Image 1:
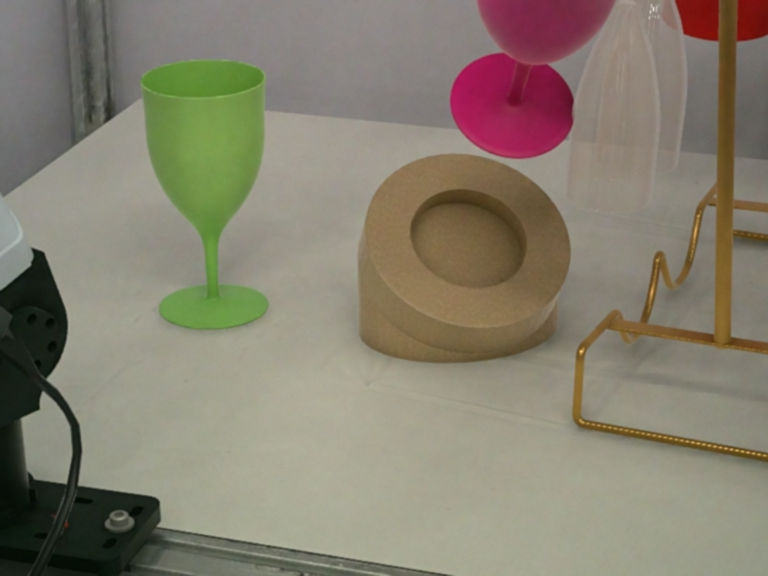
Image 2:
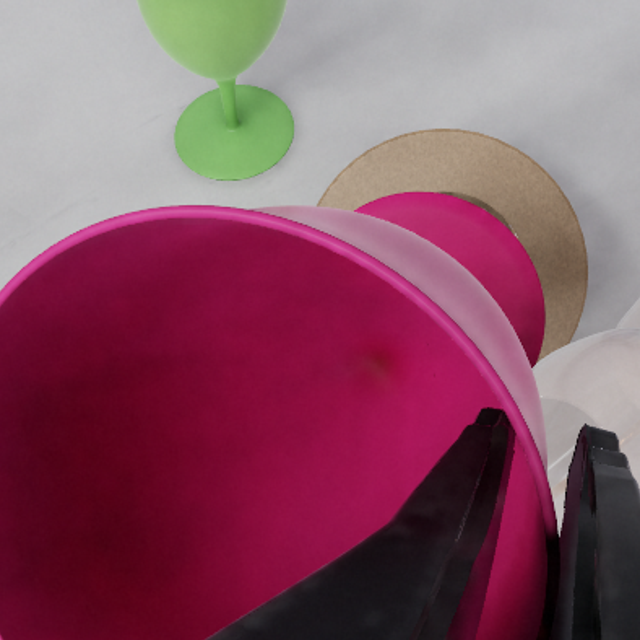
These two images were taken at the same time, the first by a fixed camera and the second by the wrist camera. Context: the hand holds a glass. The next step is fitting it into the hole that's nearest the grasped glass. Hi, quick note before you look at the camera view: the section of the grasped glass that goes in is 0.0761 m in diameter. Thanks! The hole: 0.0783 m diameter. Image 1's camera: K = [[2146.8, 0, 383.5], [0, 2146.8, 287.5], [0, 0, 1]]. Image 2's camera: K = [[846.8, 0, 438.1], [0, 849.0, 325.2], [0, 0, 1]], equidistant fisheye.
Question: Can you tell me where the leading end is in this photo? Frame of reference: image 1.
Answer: [512, 105]

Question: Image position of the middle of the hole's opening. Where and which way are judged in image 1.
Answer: [468, 237]

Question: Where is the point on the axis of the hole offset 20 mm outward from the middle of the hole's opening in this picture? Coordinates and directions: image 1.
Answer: [474, 220]

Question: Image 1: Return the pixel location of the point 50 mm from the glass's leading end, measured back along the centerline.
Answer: [525, 58]

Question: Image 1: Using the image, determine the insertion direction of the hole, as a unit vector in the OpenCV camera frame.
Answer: [-0.17, 0.54, 0.83]

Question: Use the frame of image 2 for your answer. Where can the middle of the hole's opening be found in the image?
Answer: [443, 274]

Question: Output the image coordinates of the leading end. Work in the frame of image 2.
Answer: [420, 316]

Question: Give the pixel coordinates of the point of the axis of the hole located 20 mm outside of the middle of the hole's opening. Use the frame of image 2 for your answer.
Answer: [441, 278]

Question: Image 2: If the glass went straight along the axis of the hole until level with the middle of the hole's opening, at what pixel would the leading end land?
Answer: [439, 273]

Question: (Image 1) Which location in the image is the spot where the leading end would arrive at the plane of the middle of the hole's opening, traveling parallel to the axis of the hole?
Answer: [465, 237]

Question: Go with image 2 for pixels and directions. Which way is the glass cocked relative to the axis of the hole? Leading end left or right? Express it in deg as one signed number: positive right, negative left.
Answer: 5.5

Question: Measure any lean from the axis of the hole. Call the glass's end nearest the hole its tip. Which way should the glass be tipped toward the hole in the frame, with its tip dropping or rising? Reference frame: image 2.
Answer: dropping

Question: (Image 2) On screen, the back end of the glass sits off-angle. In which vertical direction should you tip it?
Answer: Up

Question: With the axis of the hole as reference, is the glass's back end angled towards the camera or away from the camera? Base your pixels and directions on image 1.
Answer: towards

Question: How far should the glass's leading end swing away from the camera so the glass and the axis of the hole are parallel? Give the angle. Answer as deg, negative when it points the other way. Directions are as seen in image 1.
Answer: -5.1
